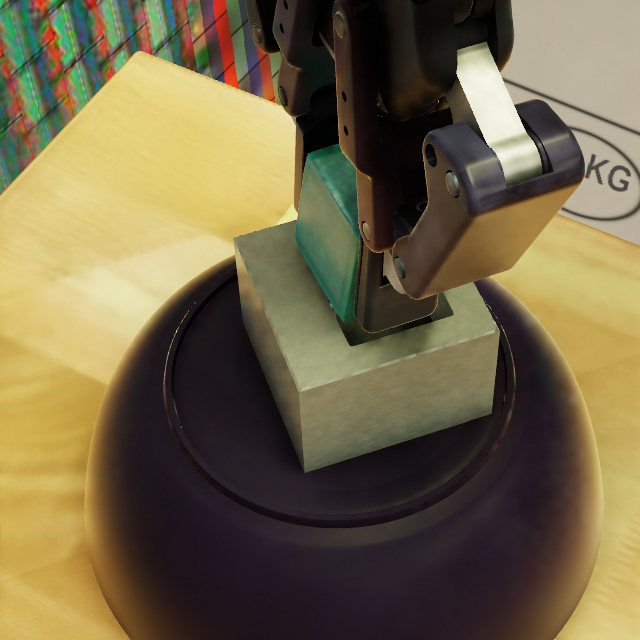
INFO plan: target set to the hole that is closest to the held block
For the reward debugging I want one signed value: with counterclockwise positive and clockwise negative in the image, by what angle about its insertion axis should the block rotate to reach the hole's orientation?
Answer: -6°

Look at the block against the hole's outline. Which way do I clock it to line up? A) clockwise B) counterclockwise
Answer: A

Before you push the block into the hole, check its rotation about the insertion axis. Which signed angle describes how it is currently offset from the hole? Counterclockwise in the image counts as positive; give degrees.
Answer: +6°

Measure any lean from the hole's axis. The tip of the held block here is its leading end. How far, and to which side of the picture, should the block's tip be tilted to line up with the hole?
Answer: 6° to the right

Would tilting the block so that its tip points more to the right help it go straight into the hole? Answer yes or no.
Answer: yes

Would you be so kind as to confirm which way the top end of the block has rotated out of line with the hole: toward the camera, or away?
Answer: Away

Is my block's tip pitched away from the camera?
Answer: No.

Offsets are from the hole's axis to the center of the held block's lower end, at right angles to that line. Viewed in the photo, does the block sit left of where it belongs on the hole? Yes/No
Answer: Yes

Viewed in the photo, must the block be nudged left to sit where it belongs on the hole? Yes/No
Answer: No

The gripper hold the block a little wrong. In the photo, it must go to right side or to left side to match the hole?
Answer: Right side
